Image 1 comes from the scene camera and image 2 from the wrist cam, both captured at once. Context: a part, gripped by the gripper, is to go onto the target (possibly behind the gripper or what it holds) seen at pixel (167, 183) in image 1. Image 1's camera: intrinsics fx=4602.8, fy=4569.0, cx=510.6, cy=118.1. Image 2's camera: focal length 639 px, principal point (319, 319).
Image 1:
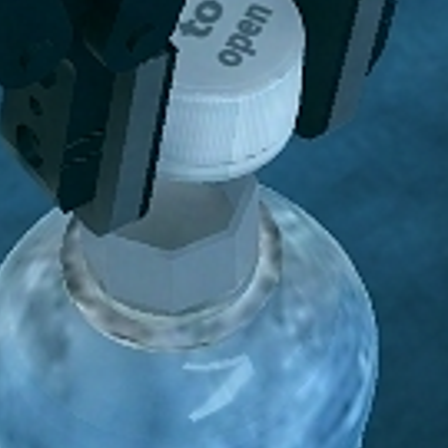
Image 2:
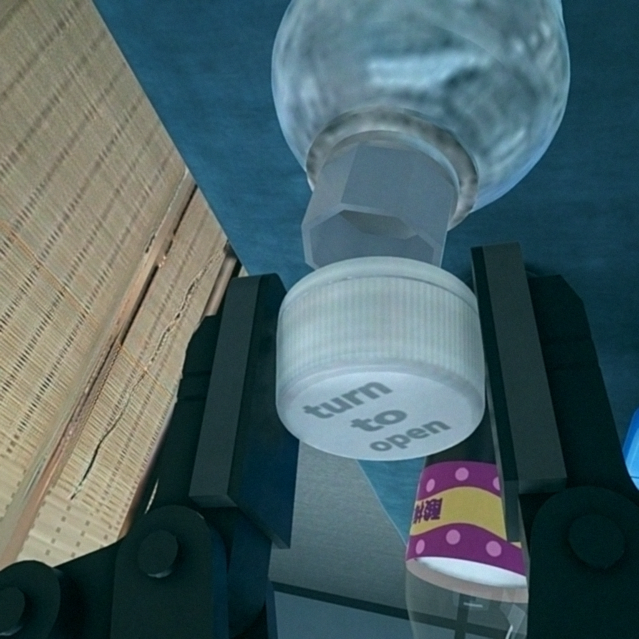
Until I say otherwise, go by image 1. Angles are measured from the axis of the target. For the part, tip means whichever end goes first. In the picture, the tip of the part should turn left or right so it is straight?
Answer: right
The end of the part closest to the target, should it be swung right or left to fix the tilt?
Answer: It should be swung right.
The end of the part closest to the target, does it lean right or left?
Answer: It leans left.
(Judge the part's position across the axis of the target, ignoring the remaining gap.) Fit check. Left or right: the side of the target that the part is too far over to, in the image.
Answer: Right
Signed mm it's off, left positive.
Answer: -3 mm
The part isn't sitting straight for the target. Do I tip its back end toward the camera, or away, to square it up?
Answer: Toward
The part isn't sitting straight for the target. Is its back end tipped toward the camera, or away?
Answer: Away
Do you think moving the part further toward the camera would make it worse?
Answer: No
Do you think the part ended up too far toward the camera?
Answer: No
